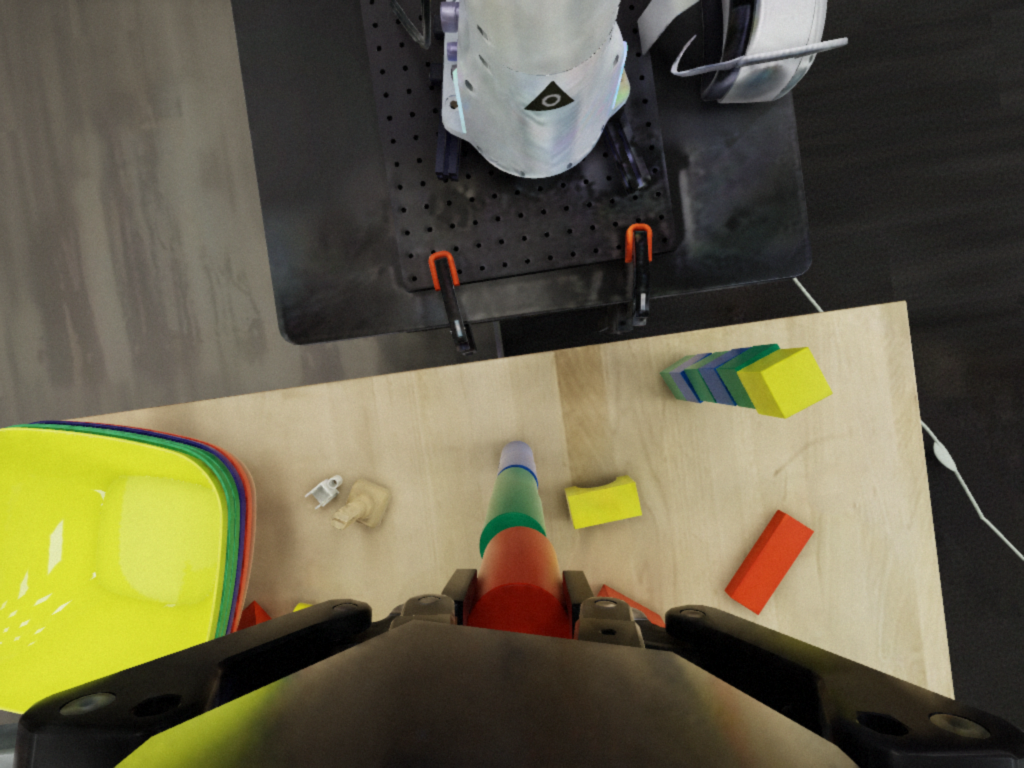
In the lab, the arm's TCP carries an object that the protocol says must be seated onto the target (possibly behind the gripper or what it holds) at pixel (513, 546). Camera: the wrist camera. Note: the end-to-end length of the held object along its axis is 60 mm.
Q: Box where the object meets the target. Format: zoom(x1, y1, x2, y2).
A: zoom(380, 450, 630, 700)
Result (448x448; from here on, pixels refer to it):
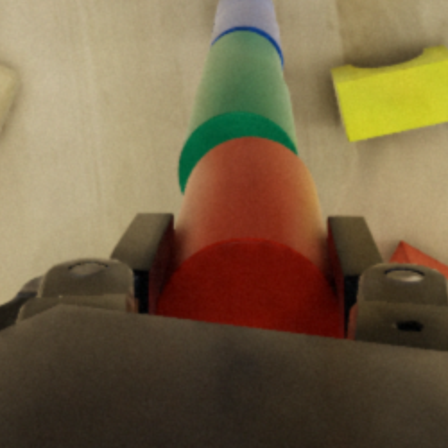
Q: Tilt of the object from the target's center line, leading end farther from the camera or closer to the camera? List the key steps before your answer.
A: Leading end at x=250, y=203
50 mm back along its center line: x=248, y=309
If it were straight, that would be at x=250, y=328
The difference has a component of 18.8 px closer to the camera
At about 6.14 px/mm, that's 18.8 / 6.14 = 3.1 mm
Its back end leans asin(3.1 / 50) = 4° that way, so its leading end points farther from the camera
Answer: farther
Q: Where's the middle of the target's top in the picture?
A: x=239, y=173
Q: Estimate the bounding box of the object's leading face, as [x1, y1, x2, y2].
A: [183, 136, 318, 271]
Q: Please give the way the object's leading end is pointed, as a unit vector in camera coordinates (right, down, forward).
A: [0.02, 0.04, 1.00]
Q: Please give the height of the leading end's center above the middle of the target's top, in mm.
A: 16.6
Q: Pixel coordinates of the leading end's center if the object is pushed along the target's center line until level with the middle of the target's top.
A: x=250, y=175
